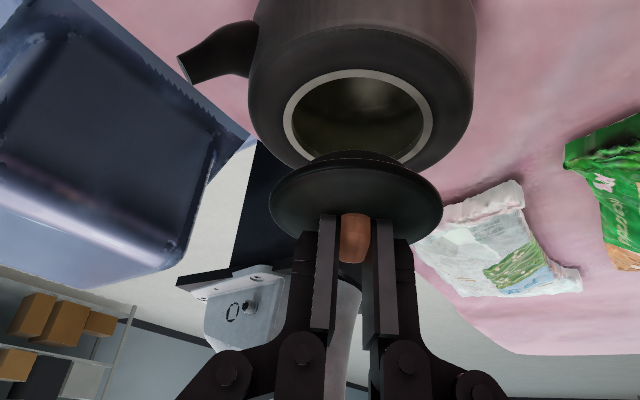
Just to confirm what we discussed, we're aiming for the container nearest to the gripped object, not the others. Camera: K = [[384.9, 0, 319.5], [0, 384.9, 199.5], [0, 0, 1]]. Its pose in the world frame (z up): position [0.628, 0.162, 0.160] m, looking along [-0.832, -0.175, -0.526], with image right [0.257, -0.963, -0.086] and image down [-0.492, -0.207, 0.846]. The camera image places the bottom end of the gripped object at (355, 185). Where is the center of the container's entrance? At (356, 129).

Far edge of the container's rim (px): (354, 169)
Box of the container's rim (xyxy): [291, 77, 423, 169]
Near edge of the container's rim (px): (358, 77)
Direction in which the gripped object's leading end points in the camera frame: [0.08, -0.85, 0.53]
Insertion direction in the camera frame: [0.09, -0.85, 0.53]
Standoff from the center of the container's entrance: 24.9 mm
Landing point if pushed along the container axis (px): (357, 134)
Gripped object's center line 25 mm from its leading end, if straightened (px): (352, 248)

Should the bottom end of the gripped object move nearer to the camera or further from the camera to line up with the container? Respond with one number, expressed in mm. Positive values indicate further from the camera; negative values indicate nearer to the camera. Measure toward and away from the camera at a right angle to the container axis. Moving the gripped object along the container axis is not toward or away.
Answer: -2.7

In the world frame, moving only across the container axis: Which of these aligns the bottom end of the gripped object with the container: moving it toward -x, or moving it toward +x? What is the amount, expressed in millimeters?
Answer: +x, 2.4 mm

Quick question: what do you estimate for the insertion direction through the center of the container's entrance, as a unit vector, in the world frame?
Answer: [0.00, 0.00, -1.00]

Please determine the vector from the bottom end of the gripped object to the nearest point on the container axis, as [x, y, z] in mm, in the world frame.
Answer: [2.4, 1.4, 0.0]

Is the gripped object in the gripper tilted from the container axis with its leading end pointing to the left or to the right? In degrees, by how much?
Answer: 0 degrees

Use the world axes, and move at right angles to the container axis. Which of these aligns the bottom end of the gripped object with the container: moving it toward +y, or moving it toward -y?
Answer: +y

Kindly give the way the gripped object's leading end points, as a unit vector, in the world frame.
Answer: [0.00, 0.00, -1.00]

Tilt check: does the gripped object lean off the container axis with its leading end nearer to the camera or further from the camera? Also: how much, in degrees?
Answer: 0 degrees
